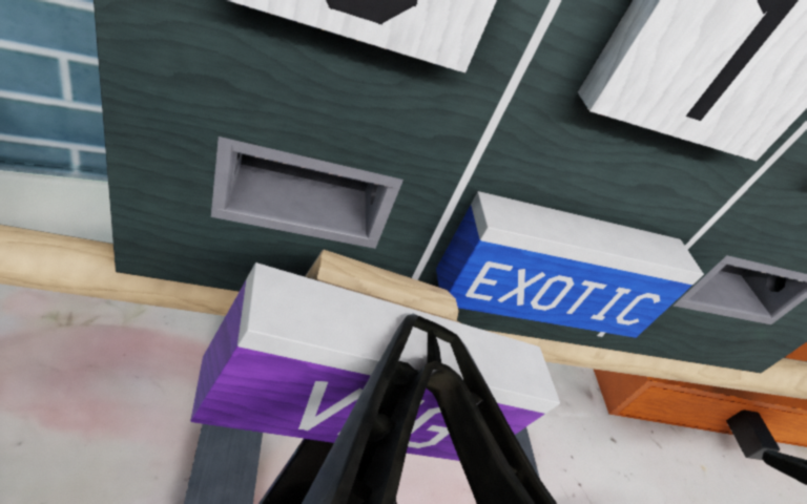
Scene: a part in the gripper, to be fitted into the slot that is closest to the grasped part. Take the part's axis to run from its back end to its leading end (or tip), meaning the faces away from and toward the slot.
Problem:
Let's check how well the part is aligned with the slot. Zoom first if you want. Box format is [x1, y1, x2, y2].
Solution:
[110, 0, 610, 500]
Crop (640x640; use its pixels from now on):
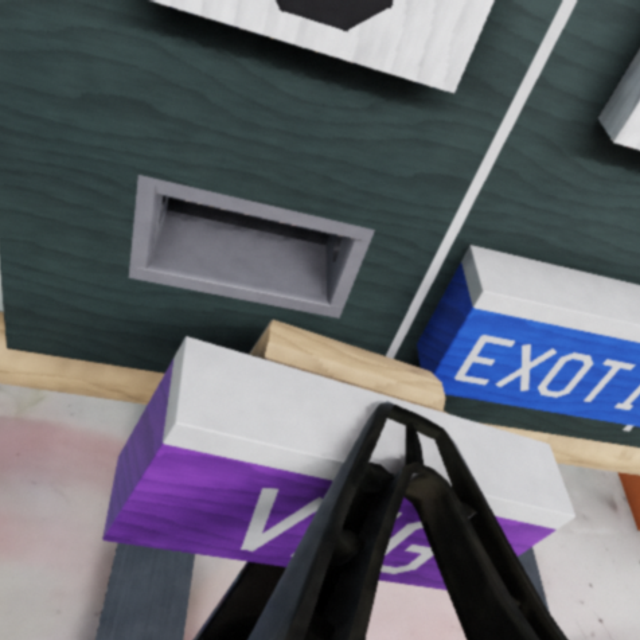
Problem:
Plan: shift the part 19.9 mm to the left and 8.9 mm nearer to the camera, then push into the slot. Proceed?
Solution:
No. Tilt the part's back end 3° to the left, pivoting on its leading end. Roll it 13° anticlockwise, as seen from its back end. Then make that move, and push it straight in.
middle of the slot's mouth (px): (249, 254)
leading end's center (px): (338, 369)
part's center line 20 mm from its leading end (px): (346, 449)
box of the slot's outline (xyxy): [148, 194, 352, 304]
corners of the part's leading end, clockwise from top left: (270, 316), (433, 369), (393, 412), (236, 368)
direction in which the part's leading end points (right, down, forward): [-0.12, -0.70, 0.70]
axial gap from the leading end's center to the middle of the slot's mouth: 25.7 mm
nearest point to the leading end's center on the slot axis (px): (240, 336)
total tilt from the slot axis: 3°
